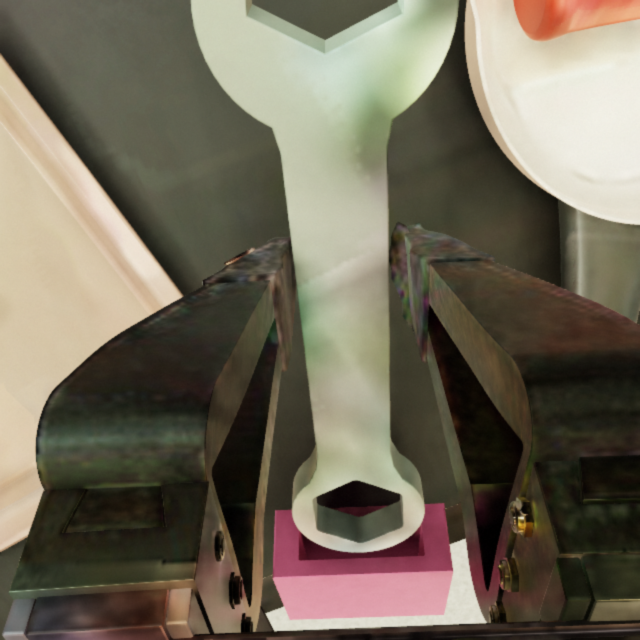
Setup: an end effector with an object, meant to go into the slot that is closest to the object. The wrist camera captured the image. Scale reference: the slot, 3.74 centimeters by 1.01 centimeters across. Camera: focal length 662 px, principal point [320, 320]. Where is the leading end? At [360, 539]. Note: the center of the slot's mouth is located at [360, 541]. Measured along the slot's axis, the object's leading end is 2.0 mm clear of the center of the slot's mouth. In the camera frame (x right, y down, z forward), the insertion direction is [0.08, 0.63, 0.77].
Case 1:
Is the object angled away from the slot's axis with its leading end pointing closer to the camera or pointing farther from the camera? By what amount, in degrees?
14° closer

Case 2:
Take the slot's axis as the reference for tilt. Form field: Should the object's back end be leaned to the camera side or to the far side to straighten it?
The back end should be leaned 14° to the camera side.

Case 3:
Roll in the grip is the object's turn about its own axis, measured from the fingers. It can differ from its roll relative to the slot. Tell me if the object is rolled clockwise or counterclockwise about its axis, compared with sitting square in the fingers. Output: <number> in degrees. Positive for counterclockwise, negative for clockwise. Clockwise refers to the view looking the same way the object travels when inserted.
-1

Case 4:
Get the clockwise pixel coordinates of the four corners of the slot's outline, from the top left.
[298, 527], [421, 522], [424, 555], [298, 560]

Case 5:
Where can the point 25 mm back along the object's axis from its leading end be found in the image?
[357, 484]

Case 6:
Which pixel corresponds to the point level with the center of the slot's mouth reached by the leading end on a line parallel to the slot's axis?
[360, 541]

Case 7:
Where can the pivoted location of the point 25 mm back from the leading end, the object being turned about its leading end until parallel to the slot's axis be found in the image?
[357, 504]
